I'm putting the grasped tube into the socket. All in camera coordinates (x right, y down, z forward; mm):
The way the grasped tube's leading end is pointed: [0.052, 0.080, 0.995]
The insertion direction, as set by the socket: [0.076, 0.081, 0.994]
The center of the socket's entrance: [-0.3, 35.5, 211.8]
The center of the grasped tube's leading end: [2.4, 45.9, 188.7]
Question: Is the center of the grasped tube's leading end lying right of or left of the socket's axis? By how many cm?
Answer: 0.4 cm right
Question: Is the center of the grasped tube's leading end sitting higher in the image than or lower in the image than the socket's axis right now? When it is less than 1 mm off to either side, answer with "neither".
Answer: lower
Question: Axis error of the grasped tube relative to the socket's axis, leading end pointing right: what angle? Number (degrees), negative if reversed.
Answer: -1
